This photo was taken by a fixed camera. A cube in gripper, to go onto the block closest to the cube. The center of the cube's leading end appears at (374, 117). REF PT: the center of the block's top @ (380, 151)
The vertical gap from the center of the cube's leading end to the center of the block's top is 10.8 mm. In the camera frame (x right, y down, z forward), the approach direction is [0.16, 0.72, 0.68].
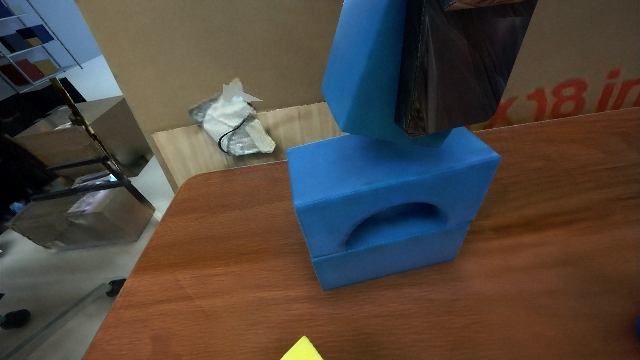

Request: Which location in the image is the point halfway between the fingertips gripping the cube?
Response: (408, 97)

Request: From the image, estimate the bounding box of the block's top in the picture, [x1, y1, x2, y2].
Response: [285, 109, 505, 208]

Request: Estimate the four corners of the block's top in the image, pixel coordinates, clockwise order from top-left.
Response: (285, 148), (445, 109), (505, 156), (292, 208)

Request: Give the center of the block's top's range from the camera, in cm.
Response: 7.9 cm

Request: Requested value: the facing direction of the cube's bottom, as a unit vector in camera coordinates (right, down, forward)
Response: [-0.26, 0.77, 0.58]

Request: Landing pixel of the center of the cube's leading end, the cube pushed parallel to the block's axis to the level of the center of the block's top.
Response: (374, 146)

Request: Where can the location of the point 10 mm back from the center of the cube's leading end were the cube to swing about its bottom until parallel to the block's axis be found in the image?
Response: (374, 84)

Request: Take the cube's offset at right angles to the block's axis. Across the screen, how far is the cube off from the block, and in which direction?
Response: 1.7 mm to the left

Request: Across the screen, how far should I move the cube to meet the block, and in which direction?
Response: 1.7 mm to the right

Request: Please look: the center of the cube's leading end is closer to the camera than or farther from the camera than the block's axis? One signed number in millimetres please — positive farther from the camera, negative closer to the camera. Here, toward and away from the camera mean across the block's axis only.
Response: 2.7

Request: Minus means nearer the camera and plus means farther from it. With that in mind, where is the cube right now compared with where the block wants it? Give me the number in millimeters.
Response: +2.7 mm

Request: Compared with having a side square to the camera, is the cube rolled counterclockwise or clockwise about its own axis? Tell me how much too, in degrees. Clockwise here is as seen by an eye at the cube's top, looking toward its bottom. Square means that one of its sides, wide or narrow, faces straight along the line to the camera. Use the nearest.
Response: 29 degrees counterclockwise

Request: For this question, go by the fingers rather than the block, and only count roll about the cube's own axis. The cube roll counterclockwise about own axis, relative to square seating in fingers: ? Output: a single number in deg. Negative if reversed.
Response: -1

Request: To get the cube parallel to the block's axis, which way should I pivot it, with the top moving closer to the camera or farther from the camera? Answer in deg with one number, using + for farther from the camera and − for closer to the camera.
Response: -11
